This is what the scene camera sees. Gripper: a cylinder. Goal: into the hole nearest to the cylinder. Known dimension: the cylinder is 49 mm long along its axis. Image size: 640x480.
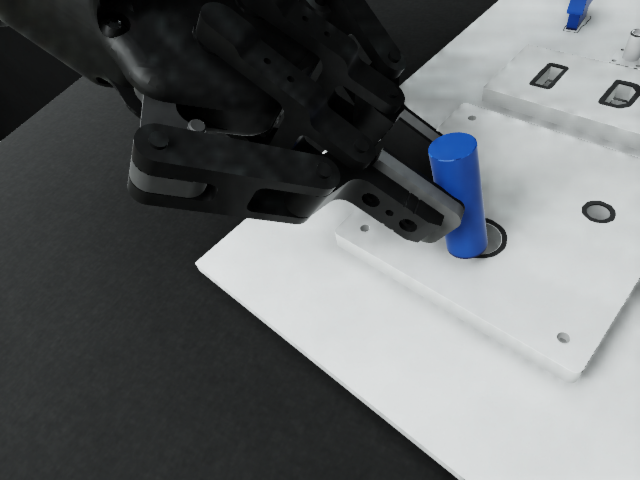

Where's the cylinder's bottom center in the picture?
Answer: [466, 244]
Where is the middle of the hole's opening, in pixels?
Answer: [479, 237]
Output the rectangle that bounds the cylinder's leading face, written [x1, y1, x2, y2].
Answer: [446, 230, 487, 259]
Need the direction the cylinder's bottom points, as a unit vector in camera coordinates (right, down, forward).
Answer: [0.31, 0.69, 0.66]
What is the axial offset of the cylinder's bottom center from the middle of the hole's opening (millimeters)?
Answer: 3 mm
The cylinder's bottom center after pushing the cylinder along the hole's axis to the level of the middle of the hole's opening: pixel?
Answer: [466, 250]
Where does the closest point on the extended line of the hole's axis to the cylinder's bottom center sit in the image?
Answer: [480, 232]
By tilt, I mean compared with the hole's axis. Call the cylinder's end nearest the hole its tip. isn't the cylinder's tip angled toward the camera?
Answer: yes
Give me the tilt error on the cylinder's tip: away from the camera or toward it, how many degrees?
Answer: Toward the camera, 4°
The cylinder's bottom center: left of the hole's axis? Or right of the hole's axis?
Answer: Left
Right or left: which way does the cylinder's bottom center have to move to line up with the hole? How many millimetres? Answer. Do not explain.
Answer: Right, 5 mm
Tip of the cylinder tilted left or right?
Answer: Right
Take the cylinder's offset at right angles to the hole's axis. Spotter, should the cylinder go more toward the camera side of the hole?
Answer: No
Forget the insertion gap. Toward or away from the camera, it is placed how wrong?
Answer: Too much toward the camera
